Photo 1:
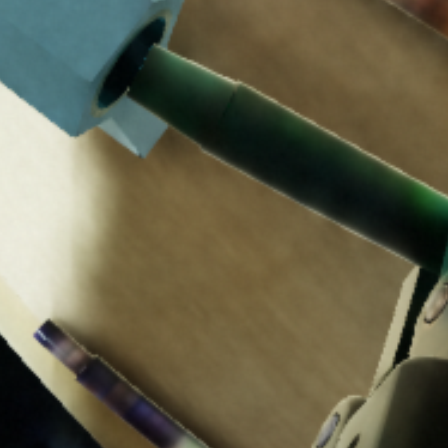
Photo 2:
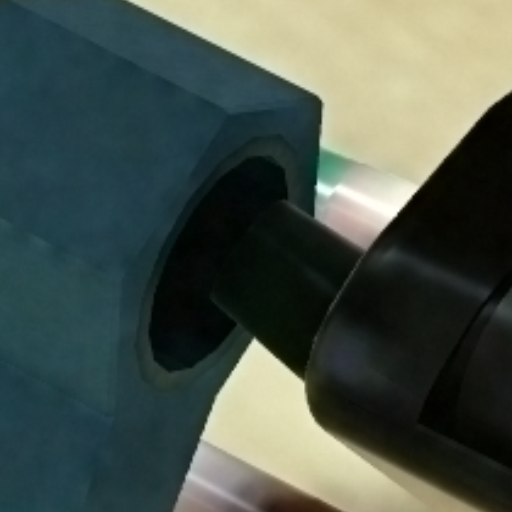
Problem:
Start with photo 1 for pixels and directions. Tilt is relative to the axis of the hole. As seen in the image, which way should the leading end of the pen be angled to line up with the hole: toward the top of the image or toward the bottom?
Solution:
top

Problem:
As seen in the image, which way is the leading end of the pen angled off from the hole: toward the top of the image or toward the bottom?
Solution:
bottom

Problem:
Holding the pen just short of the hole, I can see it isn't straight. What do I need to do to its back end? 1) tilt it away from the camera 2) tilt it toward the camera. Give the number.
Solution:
2

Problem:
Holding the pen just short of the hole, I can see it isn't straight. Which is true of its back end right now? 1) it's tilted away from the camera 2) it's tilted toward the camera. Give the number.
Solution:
1

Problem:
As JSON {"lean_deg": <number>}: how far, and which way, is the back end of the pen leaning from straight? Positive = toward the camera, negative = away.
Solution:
{"lean_deg": -13}

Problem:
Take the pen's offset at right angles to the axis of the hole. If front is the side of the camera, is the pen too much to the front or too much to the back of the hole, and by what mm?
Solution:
Too much to the front, 2 mm.

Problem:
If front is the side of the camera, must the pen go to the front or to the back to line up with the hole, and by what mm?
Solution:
To the back, 2 mm.

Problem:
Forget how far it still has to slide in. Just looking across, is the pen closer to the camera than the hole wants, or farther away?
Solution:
closer
